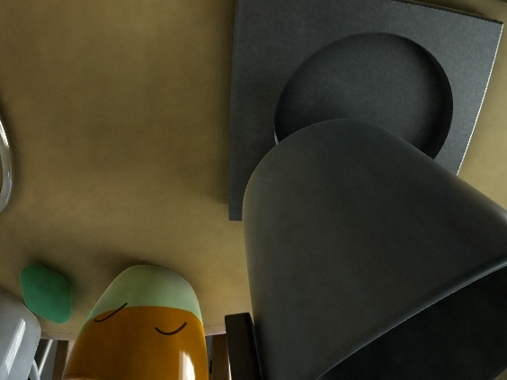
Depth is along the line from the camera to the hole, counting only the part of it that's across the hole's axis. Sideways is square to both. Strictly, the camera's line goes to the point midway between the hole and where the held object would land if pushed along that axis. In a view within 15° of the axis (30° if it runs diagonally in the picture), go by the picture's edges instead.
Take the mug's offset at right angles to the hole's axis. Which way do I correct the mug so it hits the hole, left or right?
right
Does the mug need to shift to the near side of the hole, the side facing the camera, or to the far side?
near
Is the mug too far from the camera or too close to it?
Too far from the camera, by 17.1 mm.
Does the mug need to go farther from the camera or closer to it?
Closer to the camera, by 17.1 mm.
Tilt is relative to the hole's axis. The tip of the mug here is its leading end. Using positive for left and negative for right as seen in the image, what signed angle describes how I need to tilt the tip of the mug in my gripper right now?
-10°
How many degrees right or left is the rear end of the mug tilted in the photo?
10° right.
